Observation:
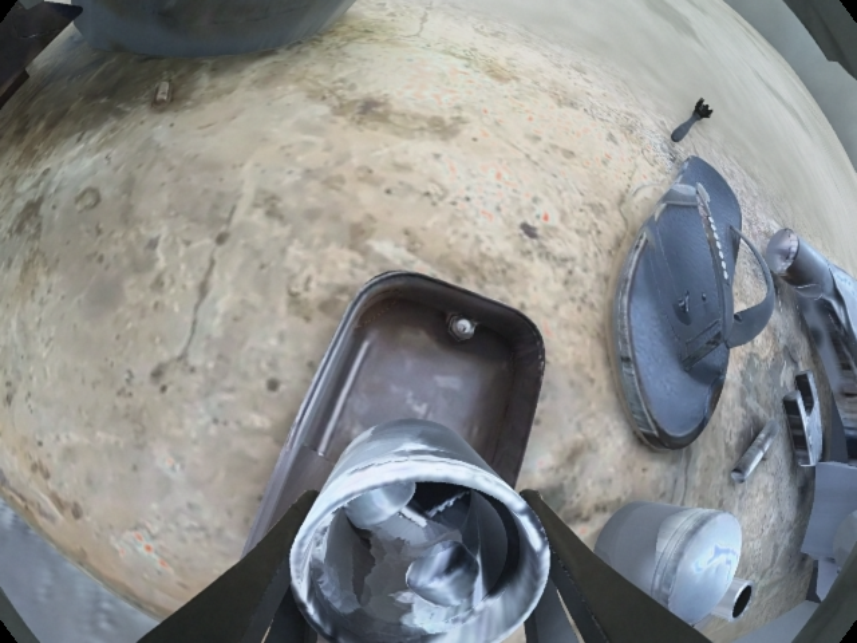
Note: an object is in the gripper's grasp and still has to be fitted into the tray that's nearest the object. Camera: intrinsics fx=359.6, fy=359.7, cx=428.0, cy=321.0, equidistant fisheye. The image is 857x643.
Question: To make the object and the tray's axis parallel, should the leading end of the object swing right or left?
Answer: Left

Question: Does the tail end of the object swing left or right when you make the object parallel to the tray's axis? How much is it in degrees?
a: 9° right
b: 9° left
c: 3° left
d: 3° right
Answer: a

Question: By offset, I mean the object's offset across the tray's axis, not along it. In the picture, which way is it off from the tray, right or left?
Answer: right

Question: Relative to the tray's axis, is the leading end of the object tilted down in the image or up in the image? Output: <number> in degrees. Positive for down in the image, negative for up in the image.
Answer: -11

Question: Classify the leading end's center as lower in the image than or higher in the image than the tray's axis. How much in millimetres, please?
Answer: Lower, 3.3 mm
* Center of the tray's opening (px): (396, 480)
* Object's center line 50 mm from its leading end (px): (398, 567)
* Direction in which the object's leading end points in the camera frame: [-0.02, 0.08, 1.00]
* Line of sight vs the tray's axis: 11°

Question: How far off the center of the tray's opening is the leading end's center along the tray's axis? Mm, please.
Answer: Can't tell exactly when looking along the axis: probably 0 to 11 mm. A look from the side would help.
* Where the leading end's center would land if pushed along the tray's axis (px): (404, 488)
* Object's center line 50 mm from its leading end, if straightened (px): (430, 532)
